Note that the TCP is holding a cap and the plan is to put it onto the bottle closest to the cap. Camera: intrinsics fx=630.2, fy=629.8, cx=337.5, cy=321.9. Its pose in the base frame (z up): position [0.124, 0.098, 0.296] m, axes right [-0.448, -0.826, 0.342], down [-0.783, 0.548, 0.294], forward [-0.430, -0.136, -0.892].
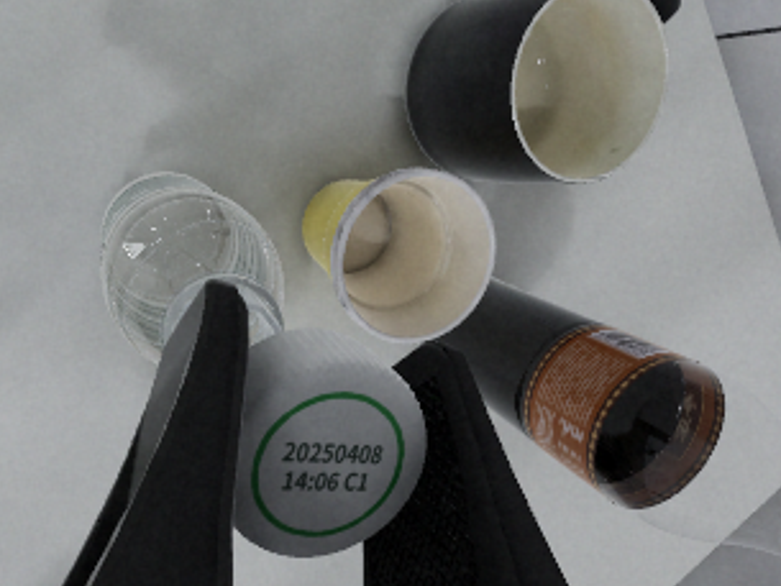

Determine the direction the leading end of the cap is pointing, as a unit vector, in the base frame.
[0.01, 0.00, -1.00]
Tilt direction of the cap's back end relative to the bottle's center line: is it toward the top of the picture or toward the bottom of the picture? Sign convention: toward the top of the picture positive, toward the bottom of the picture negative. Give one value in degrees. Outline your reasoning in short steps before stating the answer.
Leading end at (300, 421)
10 mm back along its center line: (320, 451)
If it were straight, that would be at (320, 451)
The difference has a component of 0.4 px toward the bottom of the picture
At about 6.21 px/mm, that's 0.4 / 6.21 = 0.1 mm
Its back end leans asin(0.1 / 10) = 1° that way, so its leading end points toward the top of the picture
Final answer: -1
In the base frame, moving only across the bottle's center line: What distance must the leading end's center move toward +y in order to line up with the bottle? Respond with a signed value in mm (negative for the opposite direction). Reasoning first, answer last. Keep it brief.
Move to the right ≈ 0.7 mm, along [-0.48, -0.88, 0.00]
Move toward the bottom of the picture ≈ 9.2 mm, along [-0.88, 0.48, 0.00]
y: 0.7 × -0.88 + 9.2 × 0.48 = 3.8 mm
Final answer: 3.8
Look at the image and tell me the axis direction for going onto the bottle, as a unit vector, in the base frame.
[0.00, 0.00, -1.00]
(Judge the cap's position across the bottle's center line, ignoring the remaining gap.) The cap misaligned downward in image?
No
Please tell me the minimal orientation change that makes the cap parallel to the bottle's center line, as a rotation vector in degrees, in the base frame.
[0, 0, 0]
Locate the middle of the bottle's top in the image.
(235, 351)
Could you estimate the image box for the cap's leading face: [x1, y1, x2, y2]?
[199, 326, 391, 508]
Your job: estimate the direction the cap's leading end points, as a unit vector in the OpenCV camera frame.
[-0.34, -0.30, 0.89]
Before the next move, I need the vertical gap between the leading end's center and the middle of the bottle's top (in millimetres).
57.8 mm
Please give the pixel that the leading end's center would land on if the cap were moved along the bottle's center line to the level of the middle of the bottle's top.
(230, 315)
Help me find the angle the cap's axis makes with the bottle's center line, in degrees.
0 deg
